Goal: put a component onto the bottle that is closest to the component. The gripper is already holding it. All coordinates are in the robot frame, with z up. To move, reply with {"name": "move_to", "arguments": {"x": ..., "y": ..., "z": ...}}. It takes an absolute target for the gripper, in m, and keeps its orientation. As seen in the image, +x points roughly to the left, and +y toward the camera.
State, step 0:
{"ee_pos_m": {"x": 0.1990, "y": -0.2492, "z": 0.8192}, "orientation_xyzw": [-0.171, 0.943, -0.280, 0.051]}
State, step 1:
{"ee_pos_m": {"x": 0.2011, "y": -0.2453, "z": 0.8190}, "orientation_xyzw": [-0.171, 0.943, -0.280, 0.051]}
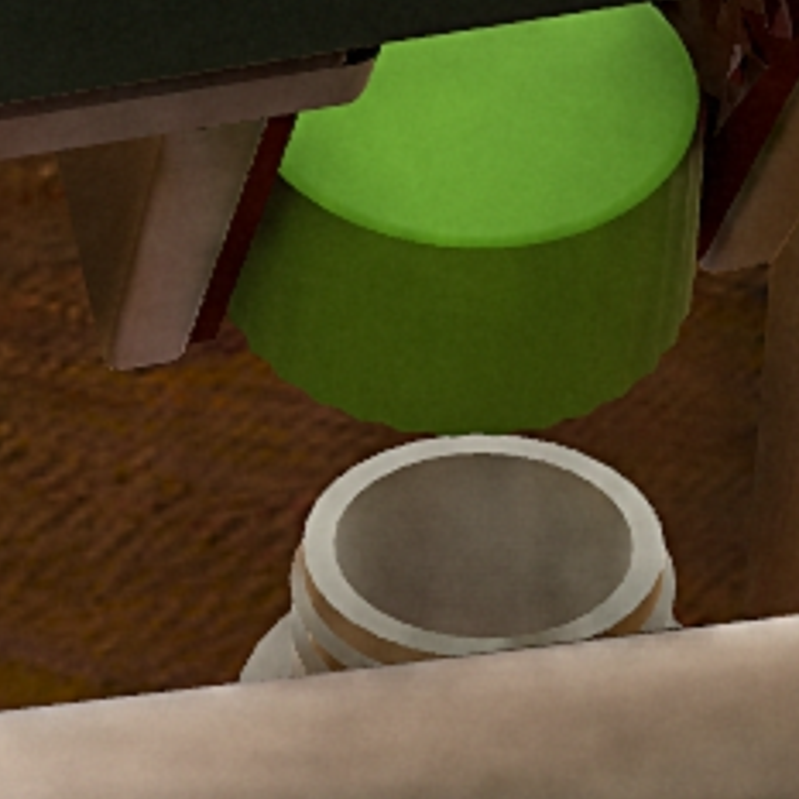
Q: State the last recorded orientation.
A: [-0.171, 0.943, -0.280, 0.051]

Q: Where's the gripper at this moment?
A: {"x": 0.2011, "y": -0.2453, "z": 0.8190}

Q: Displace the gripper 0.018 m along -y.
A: {"name": "move_to", "arguments": {"x": 0.2011, "y": -0.2633, "z": 0.8190}}

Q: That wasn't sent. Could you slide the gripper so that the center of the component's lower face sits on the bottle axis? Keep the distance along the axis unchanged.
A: {"name": "move_to", "arguments": {"x": 0.1991, "y": -0.2495, "z": 0.8190}}
